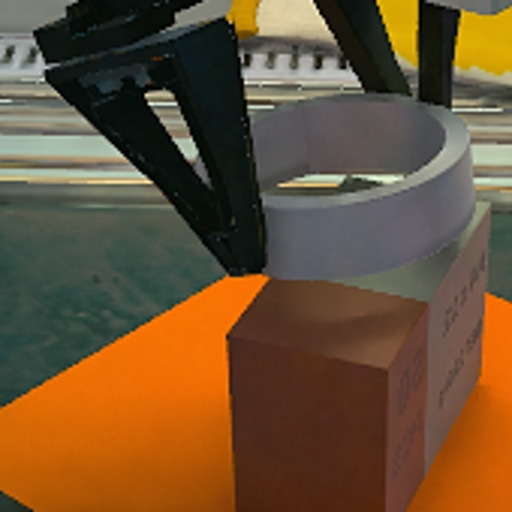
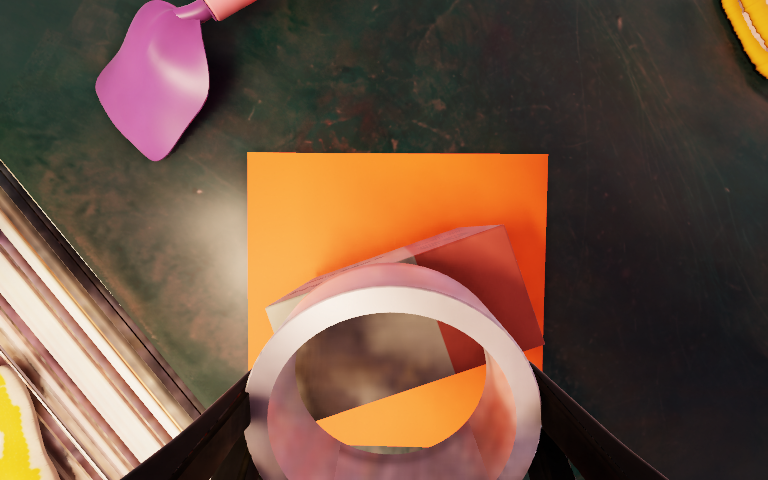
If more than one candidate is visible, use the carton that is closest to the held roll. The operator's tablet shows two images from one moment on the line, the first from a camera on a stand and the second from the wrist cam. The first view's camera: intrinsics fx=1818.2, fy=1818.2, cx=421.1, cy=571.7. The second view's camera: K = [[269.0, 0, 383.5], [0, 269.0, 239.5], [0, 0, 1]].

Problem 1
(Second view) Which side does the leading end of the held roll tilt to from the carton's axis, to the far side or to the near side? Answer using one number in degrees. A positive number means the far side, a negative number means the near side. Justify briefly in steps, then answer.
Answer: If it were straight, the held roll would be seen about 28° from end-on
It's seen about 37° from end-on
Its rear end leans 37 - 28 = 9° to the far side, so its leading end points to the near side
Final answer: -9
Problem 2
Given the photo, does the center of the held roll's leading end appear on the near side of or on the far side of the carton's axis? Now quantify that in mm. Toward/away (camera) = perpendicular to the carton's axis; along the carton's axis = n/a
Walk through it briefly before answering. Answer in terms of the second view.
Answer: The second view: leading end at x=390, y=373, carton at x=404, y=326
The first view: leading end at x=340, y=217, carton at x=365, y=264
Let g be the gap along the axis, d the offset away from the second view's camera, and s the offset to the right in the second view
s ≈ -6.7 mm
In the second view it looks 16.2 mm out along the axis: 0.34 g + 0.94 d + 0.08 s = 16.2
In the first view it looks 14.9 mm out along the axis: 0.85 g + 0.3 d - 0.43 s = 14.9
Solving: g = 9.0 mm, d = 14.5 mm
Final answer: far side, 14.5 mm
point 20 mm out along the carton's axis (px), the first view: x=366, y=208
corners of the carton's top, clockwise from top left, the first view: x=345, y=173, x=493, y=202, x=388, y=370, x=223, y=333
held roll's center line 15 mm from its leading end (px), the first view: x=335, y=173
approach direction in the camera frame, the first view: [-0.03, 0.75, 0.66]
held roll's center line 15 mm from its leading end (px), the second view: x=390, y=404
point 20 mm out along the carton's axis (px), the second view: x=407, y=347
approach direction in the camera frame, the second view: [0.02, -0.03, 1.00]
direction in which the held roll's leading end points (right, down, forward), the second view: [0.01, -0.17, 0.98]
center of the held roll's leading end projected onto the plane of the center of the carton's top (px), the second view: x=390, y=362
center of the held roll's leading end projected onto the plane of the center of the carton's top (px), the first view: x=340, y=241
